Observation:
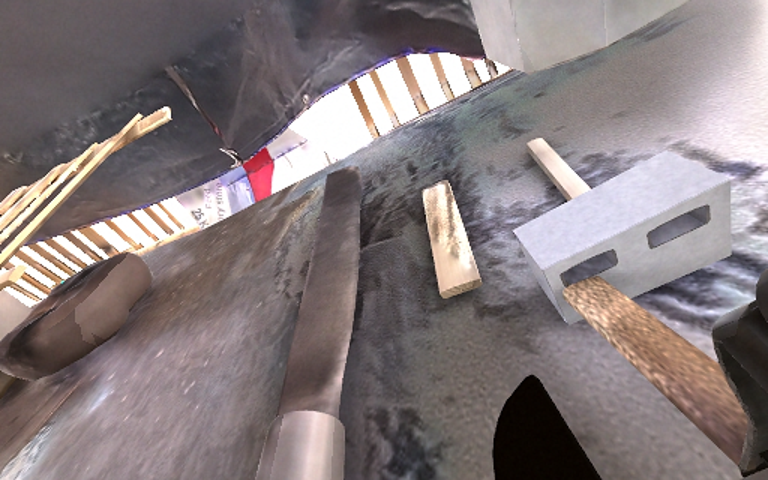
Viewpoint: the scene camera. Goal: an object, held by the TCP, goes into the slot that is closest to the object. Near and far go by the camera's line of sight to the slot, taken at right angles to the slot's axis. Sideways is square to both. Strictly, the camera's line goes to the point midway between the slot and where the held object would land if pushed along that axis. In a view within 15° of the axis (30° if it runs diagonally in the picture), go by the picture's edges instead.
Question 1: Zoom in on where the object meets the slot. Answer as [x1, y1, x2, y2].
[500, 220, 740, 460]
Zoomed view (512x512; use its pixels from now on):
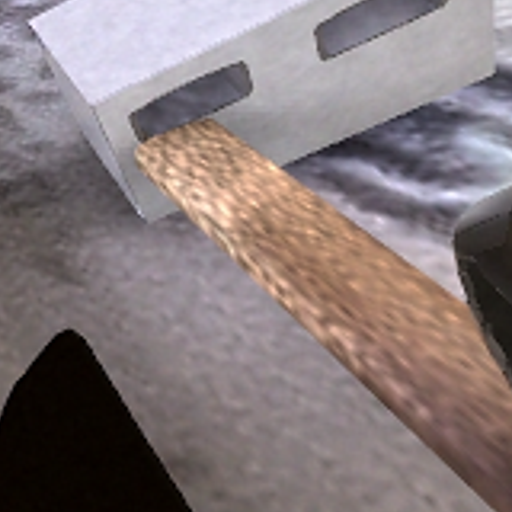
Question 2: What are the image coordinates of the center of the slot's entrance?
(190, 102)
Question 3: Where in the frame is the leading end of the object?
(173, 141)
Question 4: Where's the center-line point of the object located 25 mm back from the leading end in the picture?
(288, 237)
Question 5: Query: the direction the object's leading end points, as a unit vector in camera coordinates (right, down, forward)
[-0.16, -0.44, 0.88]
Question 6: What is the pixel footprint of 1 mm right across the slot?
6.2
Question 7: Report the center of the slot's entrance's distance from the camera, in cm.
14.7 cm
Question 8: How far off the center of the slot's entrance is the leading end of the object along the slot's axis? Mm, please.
1.6 mm
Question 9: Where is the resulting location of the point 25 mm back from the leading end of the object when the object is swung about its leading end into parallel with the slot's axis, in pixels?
(268, 254)
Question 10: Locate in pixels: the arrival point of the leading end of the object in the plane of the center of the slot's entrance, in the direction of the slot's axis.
(168, 135)
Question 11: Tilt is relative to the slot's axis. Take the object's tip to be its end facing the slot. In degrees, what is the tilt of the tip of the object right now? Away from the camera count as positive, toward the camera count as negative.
+2°
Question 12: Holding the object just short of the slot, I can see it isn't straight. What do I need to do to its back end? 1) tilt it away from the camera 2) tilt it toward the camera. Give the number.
1
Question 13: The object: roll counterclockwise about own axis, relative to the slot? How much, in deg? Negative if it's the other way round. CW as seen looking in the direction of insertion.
-14
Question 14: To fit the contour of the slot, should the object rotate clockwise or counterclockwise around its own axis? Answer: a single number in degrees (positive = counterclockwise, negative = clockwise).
14
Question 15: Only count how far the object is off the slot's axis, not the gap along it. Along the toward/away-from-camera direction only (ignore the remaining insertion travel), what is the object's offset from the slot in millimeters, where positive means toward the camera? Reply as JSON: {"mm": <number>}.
{"mm": -4.5}
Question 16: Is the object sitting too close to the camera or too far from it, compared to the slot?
Too far
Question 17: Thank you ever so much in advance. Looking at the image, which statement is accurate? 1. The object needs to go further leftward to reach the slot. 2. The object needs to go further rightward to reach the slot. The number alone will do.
2
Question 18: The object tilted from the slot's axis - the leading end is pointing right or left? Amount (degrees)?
8 degrees left
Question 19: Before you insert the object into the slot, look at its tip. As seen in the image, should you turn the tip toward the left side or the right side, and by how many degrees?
The right side, 8 degrees
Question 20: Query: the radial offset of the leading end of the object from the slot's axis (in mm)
7.8
